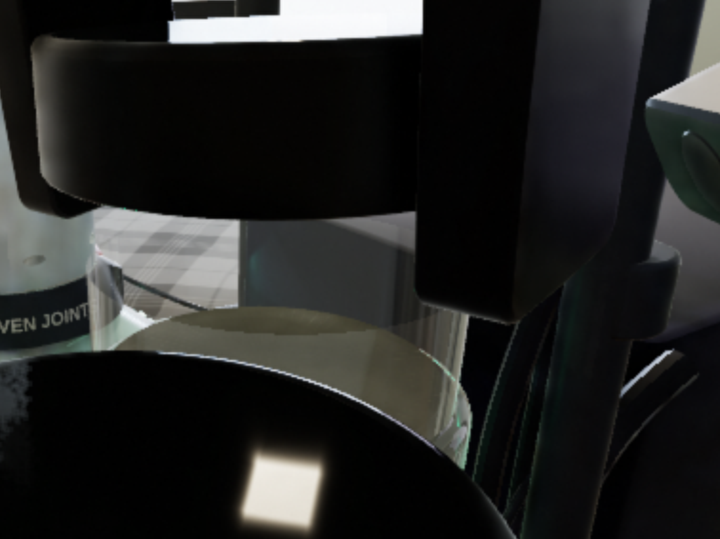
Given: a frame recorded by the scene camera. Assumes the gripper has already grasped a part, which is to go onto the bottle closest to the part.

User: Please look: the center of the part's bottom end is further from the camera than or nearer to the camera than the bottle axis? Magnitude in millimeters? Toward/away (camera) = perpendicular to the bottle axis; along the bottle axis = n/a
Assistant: 2.7 mm nearer
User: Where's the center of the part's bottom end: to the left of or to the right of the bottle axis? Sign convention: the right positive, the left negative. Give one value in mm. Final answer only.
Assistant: -0.4
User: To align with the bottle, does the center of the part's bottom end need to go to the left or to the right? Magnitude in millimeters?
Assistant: 0.4 mm right
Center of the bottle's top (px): (268, 366)
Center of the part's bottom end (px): (270, 159)
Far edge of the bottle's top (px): (270, 304)
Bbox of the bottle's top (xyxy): [102, 305, 443, 455]
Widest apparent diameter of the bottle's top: 341 px
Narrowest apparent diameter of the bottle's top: 149 px
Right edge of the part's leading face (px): (513, 157)
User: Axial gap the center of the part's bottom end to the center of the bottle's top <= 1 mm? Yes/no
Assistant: No
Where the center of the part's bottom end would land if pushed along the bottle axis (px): (264, 376)
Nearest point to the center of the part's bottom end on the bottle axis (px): (274, 153)
